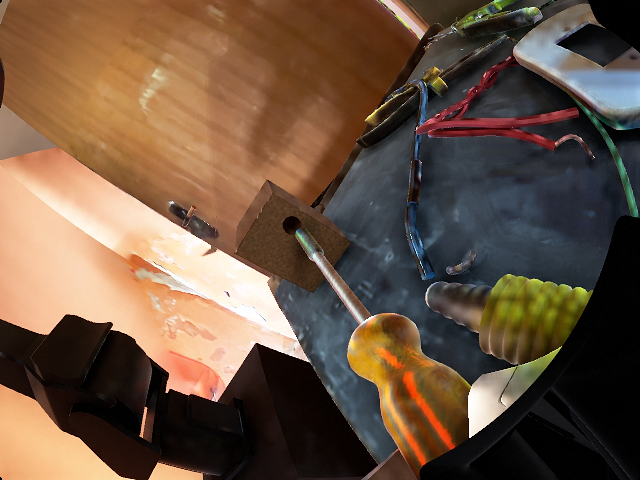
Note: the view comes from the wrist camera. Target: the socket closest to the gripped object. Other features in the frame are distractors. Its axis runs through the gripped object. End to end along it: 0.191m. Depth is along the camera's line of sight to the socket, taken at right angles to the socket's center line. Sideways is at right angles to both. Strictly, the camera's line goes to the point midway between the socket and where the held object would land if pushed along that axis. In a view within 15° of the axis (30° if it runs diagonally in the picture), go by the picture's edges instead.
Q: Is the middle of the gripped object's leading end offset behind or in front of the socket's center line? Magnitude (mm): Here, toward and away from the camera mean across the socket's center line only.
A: behind, 7.9 mm
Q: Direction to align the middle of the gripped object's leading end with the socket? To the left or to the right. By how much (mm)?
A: left, 3.0 mm
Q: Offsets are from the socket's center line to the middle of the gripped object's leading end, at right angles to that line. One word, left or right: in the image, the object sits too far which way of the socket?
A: right
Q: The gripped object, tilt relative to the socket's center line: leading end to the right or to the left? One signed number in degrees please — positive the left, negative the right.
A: 3
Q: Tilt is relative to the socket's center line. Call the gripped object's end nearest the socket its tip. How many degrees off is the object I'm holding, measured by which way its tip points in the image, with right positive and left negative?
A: -3°
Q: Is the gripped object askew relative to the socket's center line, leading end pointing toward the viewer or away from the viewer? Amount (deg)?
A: toward, 3°
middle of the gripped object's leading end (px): [301, 233]
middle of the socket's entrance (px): [292, 225]
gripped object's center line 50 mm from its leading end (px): [328, 271]
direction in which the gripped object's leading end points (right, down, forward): [-0.31, -0.38, 0.87]
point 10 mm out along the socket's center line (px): [294, 230]
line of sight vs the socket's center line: 21°
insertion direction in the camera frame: [-0.25, -0.36, 0.90]
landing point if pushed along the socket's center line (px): [301, 233]
